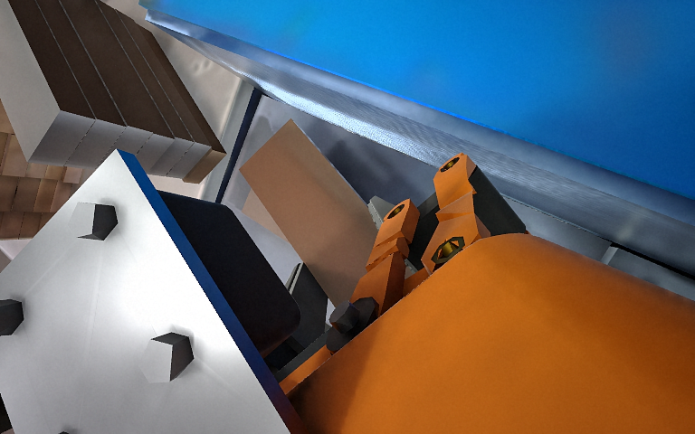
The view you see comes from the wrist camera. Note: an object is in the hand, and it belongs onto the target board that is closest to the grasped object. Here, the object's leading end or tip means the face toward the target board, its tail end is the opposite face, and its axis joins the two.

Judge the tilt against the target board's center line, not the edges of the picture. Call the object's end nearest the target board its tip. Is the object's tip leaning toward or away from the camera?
It's leaning away from the camera.

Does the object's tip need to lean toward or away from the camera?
It needs to lean toward the camera.

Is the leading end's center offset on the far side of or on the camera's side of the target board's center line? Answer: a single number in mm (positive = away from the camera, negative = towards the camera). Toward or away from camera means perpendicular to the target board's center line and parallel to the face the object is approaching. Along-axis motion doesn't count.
-10.2

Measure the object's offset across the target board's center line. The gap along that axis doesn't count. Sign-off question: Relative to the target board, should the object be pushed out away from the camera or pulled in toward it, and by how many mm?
Out away from the camera, 10.2 mm

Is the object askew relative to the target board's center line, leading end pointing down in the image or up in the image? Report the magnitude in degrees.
down, 8.6°

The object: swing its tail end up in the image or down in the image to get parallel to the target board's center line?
down

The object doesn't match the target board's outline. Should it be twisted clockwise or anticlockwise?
anticlockwise

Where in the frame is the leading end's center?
[359, 257]

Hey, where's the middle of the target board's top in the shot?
[350, 243]

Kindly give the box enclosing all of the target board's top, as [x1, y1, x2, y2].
[240, 156, 507, 358]

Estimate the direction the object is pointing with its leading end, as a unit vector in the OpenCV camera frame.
[0.31, 0.17, 0.93]

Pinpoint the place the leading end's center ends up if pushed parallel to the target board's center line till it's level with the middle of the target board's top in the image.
[369, 253]

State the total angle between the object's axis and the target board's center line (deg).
10.6°
